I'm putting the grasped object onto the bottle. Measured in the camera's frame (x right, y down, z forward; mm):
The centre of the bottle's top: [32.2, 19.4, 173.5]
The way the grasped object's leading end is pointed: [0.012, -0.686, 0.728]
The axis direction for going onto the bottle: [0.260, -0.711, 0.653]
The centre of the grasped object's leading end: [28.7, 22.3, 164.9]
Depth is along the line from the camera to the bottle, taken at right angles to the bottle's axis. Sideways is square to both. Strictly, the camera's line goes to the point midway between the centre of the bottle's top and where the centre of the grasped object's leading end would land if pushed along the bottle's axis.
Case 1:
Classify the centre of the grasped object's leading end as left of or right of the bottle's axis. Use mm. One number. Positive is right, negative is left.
-1
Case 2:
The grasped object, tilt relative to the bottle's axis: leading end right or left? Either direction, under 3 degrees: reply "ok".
Left
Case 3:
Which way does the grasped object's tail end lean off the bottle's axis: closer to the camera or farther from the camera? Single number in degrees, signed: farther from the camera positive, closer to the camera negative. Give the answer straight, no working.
-3.9
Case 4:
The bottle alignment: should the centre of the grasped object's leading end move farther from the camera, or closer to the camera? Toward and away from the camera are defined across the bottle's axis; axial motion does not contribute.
Farther
